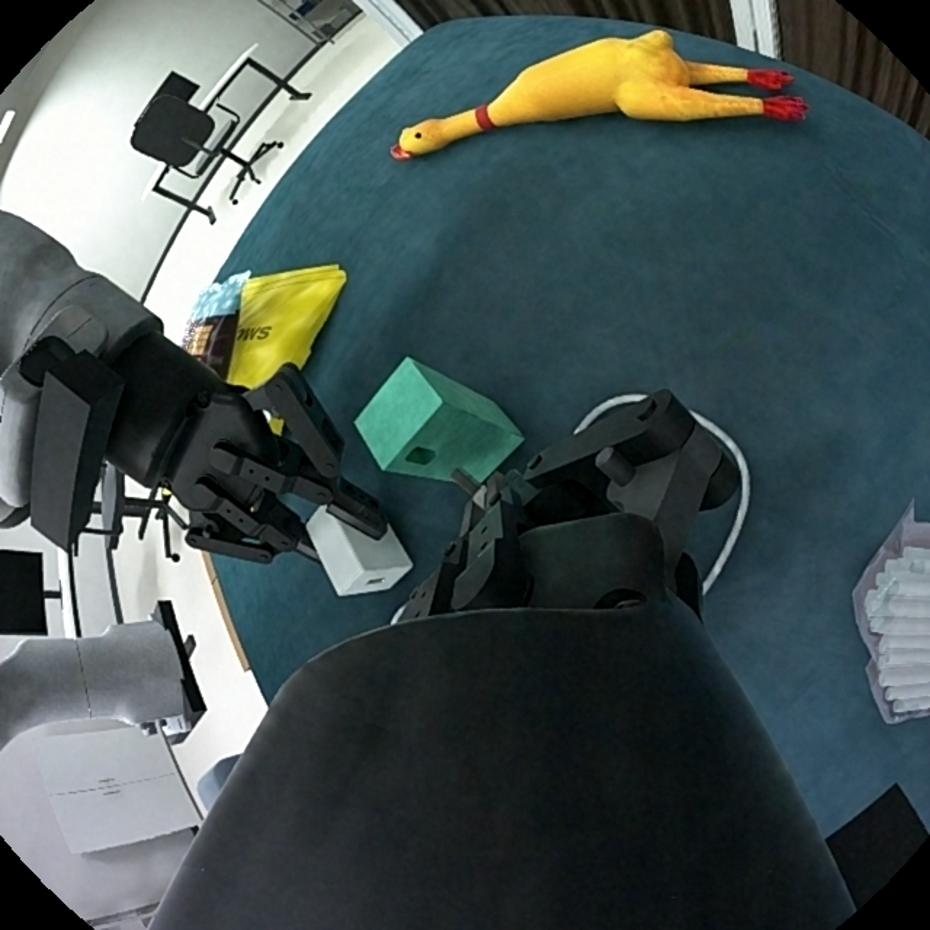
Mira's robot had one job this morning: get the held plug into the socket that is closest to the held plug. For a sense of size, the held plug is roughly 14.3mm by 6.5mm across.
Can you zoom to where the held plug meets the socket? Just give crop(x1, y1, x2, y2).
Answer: crop(380, 390, 530, 540)
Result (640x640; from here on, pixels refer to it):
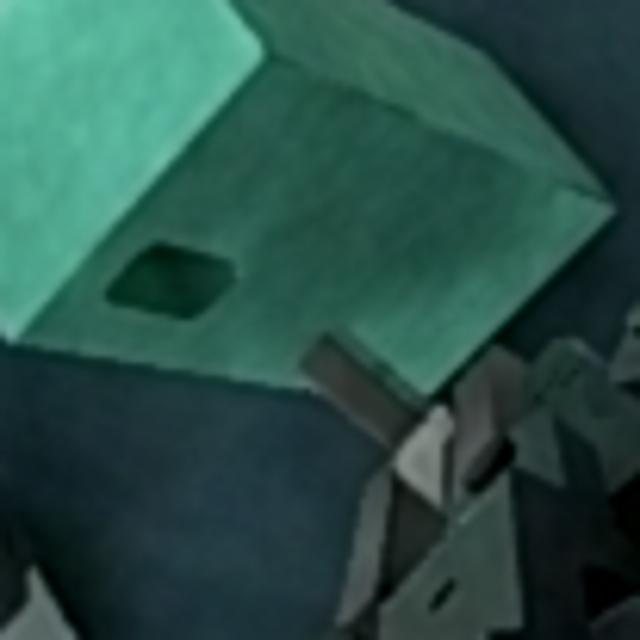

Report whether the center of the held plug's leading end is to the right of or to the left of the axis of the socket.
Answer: right

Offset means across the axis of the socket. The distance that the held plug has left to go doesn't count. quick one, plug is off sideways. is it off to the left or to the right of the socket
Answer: to the right

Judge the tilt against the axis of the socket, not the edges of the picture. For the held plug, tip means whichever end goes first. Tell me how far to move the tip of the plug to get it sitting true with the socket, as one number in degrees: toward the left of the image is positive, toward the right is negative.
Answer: -13.8°

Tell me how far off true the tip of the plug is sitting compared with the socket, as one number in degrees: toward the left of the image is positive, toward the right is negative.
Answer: 13.8°

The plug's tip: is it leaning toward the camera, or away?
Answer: toward

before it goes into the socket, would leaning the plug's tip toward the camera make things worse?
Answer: yes

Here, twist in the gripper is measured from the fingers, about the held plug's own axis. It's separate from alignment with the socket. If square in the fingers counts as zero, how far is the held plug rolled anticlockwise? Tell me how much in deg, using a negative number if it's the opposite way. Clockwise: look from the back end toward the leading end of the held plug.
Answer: -7.8

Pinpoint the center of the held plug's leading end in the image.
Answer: (318, 346)

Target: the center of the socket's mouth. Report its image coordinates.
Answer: (175, 282)

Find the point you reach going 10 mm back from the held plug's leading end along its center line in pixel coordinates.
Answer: (399, 416)

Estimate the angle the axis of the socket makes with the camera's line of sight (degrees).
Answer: 59.4

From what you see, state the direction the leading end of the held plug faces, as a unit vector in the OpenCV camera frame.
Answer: [-0.76, -0.65, 0.06]

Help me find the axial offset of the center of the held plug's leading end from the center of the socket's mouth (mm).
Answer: 14.8

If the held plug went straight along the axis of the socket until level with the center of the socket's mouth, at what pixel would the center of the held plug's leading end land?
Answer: (237, 235)

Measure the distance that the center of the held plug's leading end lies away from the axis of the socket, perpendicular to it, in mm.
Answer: 7.6

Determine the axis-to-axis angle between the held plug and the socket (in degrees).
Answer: 25.8
